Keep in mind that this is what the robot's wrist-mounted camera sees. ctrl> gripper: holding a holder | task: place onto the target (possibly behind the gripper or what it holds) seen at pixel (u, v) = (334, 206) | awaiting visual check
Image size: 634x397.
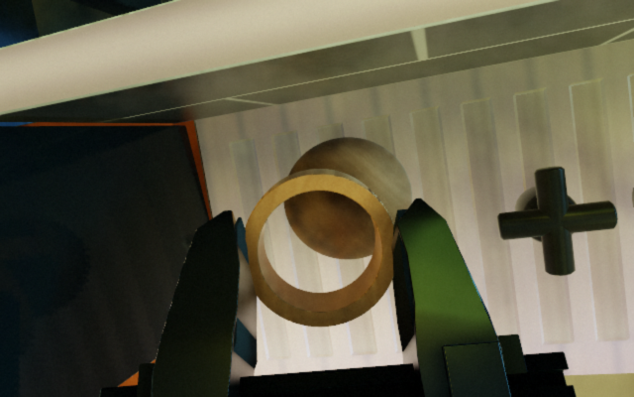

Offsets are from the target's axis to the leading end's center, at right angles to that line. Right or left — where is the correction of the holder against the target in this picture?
Right
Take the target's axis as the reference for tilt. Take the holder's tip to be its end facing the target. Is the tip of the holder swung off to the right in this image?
No.
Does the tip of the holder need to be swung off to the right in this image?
Yes.
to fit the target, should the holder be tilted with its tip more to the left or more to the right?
right
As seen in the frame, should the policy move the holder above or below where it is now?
Above
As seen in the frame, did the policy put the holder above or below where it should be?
Below
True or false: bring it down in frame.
False
